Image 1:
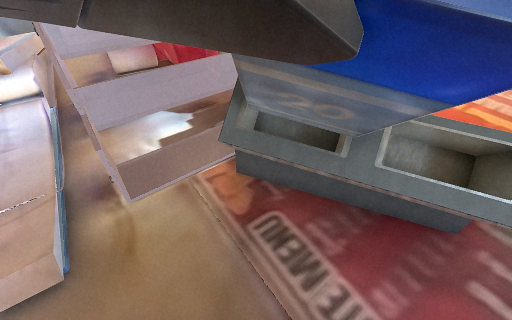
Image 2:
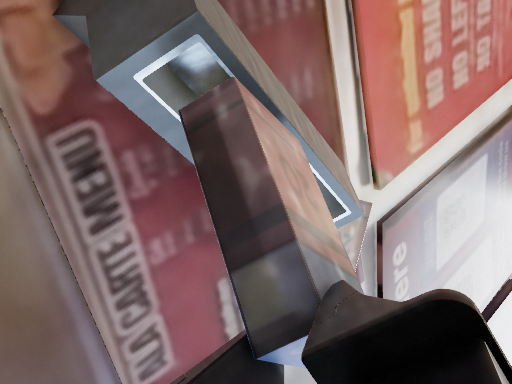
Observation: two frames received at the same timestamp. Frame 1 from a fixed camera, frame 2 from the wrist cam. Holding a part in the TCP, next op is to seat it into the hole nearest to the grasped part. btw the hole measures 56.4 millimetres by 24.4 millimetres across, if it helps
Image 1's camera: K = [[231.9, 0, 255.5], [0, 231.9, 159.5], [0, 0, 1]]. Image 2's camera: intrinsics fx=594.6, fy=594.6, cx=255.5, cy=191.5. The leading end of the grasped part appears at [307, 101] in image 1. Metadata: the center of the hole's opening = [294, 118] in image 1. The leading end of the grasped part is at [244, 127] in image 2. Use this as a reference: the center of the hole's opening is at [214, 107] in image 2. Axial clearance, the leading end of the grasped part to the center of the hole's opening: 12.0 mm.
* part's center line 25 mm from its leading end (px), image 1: [319, 82]
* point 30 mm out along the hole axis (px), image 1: [292, 99]
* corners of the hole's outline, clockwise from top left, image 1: [252, 85], [354, 109], [340, 154], [240, 126]
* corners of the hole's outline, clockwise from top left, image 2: [140, 80], [199, 41], [277, 131], [227, 160]
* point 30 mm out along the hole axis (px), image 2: [232, 167]
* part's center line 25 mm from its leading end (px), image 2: [265, 184]
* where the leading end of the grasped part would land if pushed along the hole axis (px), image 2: [236, 105]
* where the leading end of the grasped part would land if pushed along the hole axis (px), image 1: [306, 108]
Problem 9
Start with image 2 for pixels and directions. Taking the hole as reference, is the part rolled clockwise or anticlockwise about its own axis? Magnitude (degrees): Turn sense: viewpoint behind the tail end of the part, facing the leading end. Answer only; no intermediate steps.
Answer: 1 degree anticlockwise
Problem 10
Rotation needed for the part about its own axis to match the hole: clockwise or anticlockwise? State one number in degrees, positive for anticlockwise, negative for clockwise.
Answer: -1
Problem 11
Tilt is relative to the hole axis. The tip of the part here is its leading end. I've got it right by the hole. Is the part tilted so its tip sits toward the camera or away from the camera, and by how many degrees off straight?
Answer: Tip toward the camera, 9°
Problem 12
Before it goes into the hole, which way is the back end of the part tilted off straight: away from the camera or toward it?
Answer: The back end is tilted 9° away from the camera.
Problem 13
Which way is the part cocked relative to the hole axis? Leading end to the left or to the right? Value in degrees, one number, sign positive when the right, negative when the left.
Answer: -2
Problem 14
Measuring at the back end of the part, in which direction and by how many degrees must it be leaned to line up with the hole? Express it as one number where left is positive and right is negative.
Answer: +2°
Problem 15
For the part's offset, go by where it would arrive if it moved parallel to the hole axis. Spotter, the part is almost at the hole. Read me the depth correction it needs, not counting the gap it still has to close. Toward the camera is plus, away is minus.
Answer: +2 mm
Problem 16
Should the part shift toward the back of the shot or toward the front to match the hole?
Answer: Toward the front
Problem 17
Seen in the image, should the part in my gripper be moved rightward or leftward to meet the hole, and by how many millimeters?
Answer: Leftward, 8 mm
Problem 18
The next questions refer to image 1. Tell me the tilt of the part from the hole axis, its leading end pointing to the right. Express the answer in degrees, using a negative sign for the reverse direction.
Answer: -8
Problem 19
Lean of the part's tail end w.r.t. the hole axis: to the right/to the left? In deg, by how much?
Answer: 8 degrees right
